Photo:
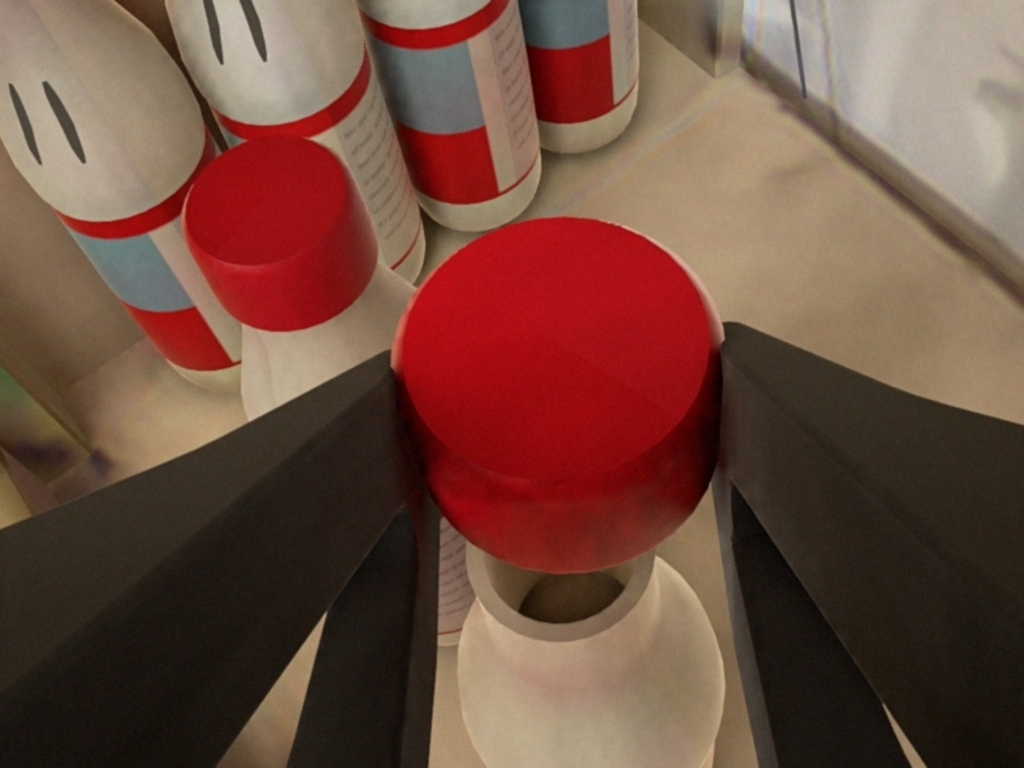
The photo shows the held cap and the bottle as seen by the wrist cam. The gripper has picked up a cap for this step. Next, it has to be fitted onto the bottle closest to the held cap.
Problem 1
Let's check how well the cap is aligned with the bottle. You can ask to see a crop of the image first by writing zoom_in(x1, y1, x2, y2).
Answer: zoom_in(310, 178, 900, 768)
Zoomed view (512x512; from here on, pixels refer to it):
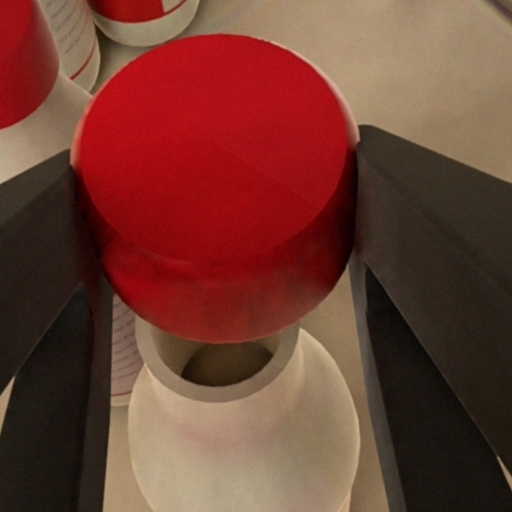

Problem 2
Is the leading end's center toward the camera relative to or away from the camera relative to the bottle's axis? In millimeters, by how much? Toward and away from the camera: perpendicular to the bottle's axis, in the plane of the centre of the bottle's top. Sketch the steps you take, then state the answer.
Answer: Leading end at [223, 218], bottle at [216, 321]
Gap along the axis ≈ 35.0 mm
Pushed straight on, it lands at [245, 342]
Its miss has a component of 26.6 px toward the camera
Scale that way ≈ 7.46 px/mm
Offset = 26.6 / 7.46 = 3.6 mm
So: toward, 3.6 mm

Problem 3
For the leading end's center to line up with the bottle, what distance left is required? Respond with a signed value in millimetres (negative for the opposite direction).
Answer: 3.0
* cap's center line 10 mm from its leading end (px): [215, 166]
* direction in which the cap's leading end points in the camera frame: [0.11, 0.49, 0.87]
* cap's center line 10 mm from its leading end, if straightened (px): [214, 167]
